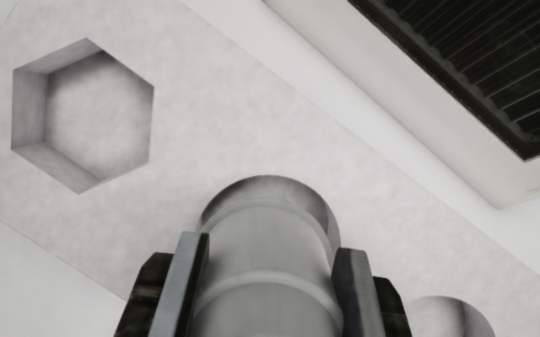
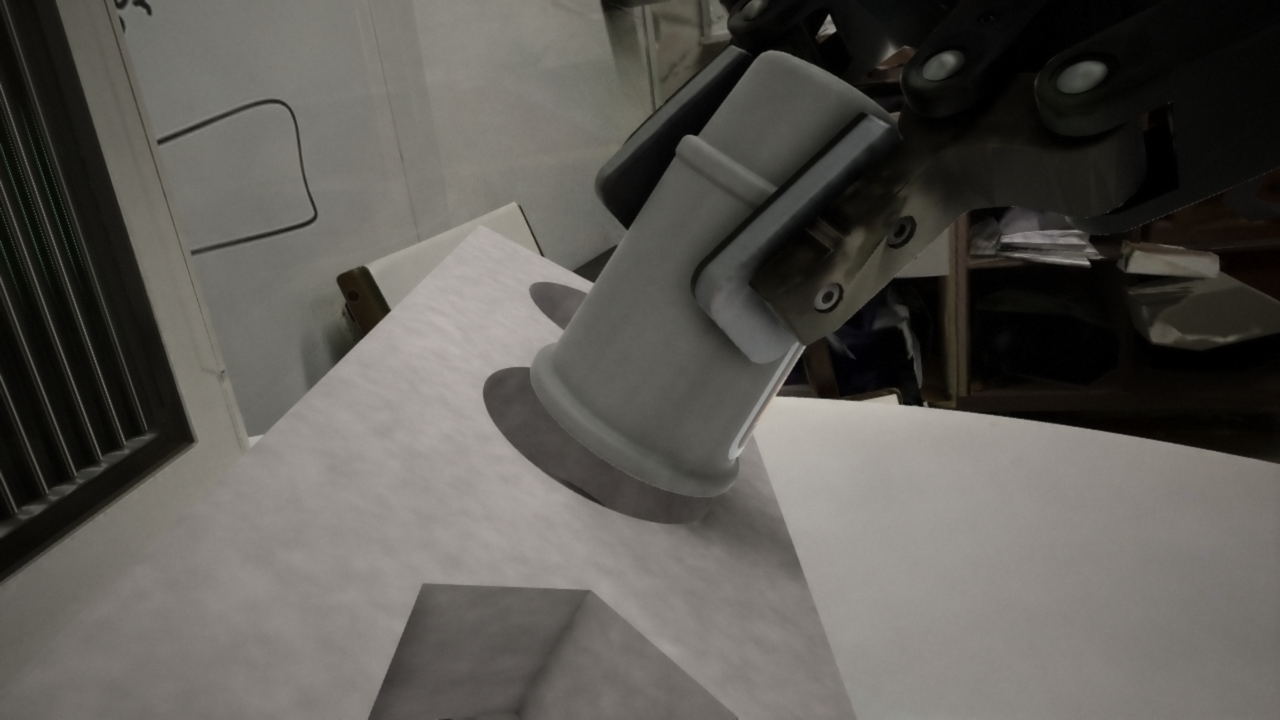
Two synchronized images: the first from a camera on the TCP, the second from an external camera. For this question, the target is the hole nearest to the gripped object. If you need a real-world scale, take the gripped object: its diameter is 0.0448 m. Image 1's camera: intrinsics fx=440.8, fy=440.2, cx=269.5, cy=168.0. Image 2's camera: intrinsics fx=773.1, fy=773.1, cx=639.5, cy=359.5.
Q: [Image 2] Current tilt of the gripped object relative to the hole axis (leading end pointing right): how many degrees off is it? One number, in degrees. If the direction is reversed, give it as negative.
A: -1
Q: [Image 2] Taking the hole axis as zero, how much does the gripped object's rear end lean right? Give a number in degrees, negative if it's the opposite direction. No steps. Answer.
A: 1
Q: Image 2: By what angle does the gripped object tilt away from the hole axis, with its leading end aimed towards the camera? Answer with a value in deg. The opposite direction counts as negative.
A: -1
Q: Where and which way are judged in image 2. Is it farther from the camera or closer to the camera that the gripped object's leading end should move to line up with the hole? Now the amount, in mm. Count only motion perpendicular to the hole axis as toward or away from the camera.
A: Closer, 1.1 mm
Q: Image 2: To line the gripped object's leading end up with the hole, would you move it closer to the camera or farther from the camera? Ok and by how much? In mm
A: Closer, 1.1 mm
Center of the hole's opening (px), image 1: (267, 247)
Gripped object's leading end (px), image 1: (262, 262)
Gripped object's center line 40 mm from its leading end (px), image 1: (264, 325)
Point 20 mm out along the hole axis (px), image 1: (270, 270)
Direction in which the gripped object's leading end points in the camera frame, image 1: [-0.03, -0.16, 0.99]
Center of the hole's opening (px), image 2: (601, 438)
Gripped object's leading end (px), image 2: (631, 423)
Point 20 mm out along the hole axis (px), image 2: (651, 352)
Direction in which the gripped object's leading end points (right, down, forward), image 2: [-0.48, 0.82, 0.30]
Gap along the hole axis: 5.4 mm
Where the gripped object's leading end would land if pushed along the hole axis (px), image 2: (618, 445)
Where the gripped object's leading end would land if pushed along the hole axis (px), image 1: (261, 256)
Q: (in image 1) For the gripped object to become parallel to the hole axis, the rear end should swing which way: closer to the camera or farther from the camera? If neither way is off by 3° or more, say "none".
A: none
